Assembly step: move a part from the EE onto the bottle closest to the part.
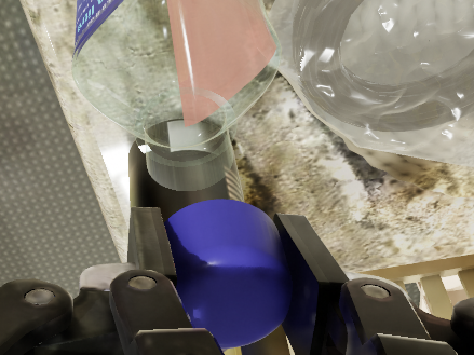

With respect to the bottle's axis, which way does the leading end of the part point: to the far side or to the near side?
Far side

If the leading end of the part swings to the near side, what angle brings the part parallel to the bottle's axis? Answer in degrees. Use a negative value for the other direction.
+9

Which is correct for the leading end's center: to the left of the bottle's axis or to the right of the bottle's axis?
Right

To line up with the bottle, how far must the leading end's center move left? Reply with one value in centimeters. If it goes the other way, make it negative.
+0.33

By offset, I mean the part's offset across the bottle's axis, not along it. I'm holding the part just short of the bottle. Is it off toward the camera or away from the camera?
It's off toward the camera.

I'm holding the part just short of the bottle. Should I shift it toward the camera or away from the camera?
I should shift it away from the camera.
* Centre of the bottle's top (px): (190, 161)
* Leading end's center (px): (215, 248)
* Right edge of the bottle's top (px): (233, 154)
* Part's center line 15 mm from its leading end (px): (224, 293)
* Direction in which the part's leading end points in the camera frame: [-0.01, -0.53, 0.85]
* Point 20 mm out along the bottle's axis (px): (197, 212)
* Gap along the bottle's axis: 3.74 cm
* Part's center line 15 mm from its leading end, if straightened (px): (224, 300)
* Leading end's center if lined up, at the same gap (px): (204, 264)
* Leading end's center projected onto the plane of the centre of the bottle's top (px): (199, 145)
